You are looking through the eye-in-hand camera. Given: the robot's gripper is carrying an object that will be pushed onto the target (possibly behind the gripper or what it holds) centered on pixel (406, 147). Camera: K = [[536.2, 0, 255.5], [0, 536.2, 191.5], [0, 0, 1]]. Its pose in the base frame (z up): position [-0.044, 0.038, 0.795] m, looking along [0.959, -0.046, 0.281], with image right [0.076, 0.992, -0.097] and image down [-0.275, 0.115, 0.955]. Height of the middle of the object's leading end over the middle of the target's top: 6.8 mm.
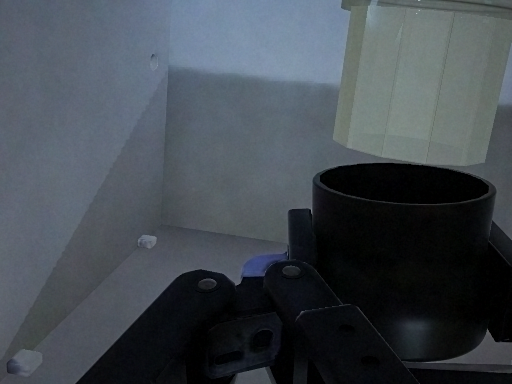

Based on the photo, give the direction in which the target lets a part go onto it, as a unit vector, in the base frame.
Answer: [0.00, 0.00, -1.00]

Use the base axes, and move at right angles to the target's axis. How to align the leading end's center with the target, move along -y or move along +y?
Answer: +y

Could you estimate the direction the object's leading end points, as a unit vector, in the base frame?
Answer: [0.01, -0.10, -0.99]

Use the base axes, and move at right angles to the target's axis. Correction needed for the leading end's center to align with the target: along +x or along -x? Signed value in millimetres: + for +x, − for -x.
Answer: 11.7

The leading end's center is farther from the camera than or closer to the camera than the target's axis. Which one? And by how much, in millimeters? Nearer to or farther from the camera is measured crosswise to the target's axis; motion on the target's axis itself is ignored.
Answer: Closer, 11.9 mm

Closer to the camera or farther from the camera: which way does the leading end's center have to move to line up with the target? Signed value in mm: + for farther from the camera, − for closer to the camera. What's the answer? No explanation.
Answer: 11.9

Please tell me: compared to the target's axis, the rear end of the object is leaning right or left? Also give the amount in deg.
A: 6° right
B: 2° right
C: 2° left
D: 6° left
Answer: A

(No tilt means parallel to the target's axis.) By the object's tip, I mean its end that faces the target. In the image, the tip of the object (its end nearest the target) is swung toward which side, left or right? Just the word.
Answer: left
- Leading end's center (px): [401, 180]
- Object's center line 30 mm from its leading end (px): [394, 284]
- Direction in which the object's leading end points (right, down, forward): [-0.01, -0.96, -0.27]
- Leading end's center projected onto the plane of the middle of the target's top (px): [405, 155]
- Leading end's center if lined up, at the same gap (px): [402, 170]
